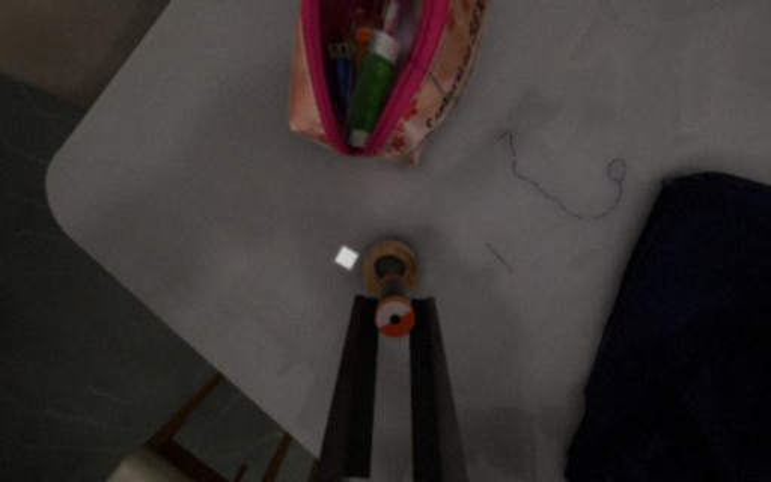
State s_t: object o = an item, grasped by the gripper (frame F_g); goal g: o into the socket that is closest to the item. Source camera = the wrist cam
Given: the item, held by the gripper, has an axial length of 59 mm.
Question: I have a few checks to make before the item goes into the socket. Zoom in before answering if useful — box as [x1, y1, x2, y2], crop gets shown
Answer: [320, 190, 480, 350]
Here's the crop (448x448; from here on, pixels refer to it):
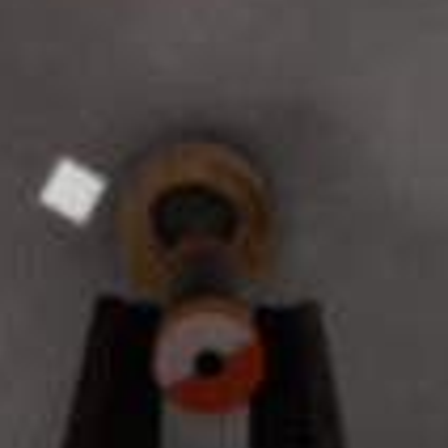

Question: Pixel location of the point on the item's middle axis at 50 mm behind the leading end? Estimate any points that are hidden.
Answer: (207, 345)

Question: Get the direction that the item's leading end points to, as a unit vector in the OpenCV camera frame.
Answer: [0.01, -0.07, 1.00]

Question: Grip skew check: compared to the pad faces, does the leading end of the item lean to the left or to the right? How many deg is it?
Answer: Left, 2°

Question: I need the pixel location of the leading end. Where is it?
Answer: (201, 271)

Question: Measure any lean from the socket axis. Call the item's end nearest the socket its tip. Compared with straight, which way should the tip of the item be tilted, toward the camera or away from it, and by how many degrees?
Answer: Toward the camera, 6°

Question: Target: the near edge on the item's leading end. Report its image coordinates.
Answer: (203, 235)

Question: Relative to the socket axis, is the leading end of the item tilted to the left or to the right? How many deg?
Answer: Left, 1°

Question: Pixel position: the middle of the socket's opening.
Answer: (193, 231)

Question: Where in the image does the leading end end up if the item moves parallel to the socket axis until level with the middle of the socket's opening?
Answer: (202, 238)

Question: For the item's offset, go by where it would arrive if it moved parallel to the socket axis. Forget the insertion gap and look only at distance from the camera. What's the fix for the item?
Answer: Move it toward the camera.

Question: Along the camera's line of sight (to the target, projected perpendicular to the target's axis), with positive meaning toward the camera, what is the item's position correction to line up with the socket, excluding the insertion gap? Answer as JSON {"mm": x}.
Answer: {"mm": 2.0}
